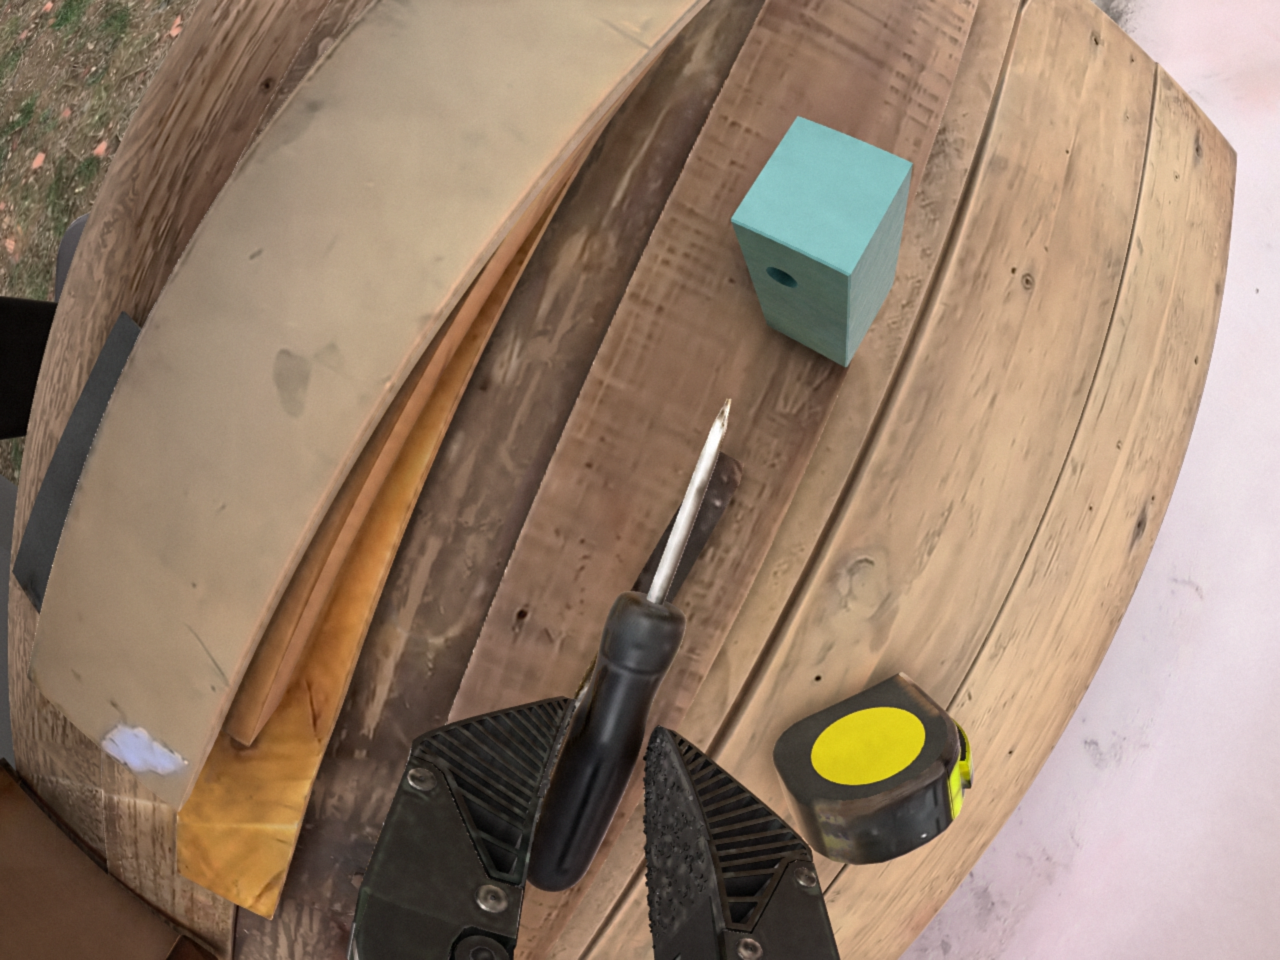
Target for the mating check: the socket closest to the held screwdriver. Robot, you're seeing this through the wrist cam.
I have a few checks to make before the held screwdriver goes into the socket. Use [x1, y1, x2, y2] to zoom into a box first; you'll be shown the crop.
[540, 130, 930, 520]
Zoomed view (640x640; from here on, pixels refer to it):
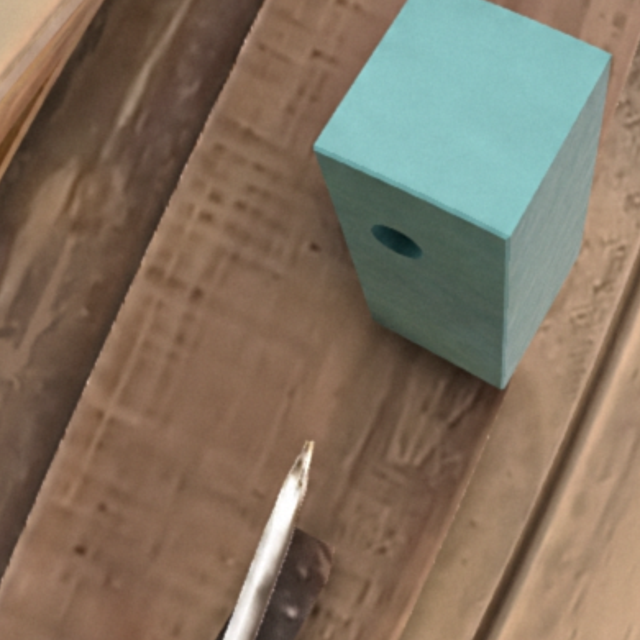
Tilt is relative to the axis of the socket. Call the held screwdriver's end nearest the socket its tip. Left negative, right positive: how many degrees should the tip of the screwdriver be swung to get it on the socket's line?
11°
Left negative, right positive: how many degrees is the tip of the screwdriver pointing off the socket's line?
-11°
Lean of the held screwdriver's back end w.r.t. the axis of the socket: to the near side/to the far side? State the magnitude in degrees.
Near side, 3 degrees
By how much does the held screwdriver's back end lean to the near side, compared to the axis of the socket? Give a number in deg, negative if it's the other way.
3
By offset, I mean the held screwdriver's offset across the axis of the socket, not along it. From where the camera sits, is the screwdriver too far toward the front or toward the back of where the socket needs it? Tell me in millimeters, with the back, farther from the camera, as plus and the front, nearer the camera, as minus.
-2 mm
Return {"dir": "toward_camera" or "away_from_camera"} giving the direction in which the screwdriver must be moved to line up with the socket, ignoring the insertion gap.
{"dir": "away_from_camera"}
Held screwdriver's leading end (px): (310, 441)
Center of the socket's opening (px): (396, 241)
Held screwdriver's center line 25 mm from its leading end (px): (252, 600)
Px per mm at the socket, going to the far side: 2.0
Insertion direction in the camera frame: [0.52, -0.85, -0.07]
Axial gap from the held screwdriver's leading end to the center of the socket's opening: 34 mm
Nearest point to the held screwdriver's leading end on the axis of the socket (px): (284, 427)
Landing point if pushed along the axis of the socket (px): (424, 252)
